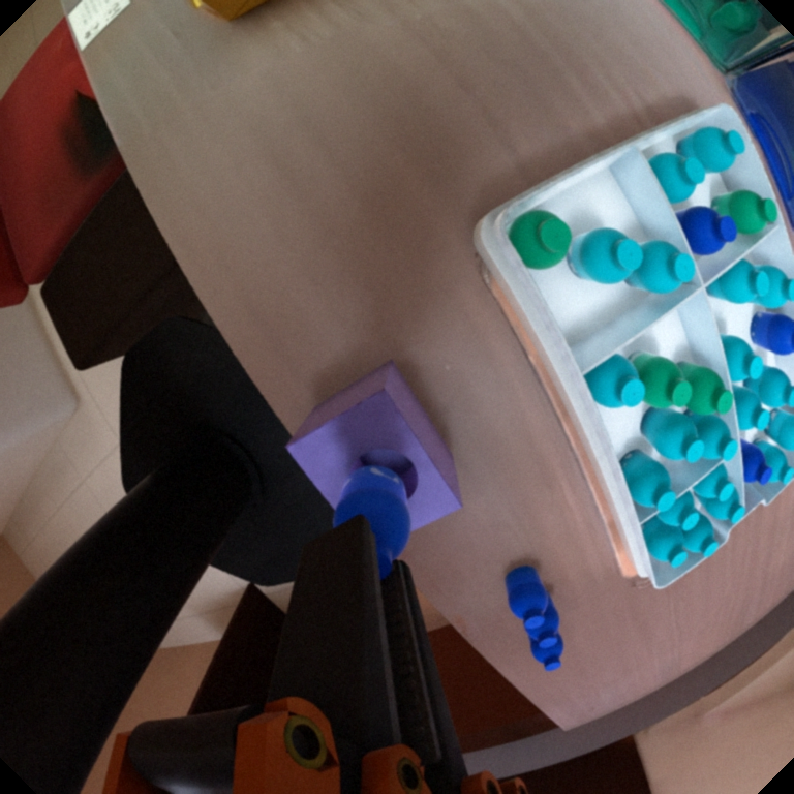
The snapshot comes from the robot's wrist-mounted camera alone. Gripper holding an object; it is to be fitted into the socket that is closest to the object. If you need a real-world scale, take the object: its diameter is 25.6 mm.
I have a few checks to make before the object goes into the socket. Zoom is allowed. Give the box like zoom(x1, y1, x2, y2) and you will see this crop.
zoom(320, 410, 480, 570)
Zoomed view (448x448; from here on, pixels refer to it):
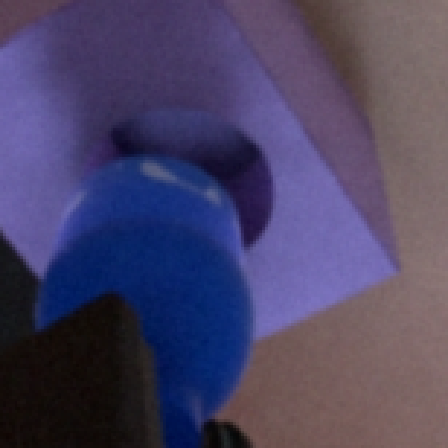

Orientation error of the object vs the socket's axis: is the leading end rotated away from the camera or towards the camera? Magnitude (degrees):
1° away

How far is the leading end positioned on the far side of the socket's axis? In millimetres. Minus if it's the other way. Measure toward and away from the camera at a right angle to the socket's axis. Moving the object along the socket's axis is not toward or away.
0.5

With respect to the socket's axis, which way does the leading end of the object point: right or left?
Left
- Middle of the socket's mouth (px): (178, 194)
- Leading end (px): (150, 229)
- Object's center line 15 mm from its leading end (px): (146, 294)
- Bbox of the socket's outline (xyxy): [82, 108, 274, 272]
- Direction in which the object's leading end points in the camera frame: [-0.02, -0.30, 0.95]
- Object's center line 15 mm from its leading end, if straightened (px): (138, 296)
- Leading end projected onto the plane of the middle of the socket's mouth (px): (157, 193)
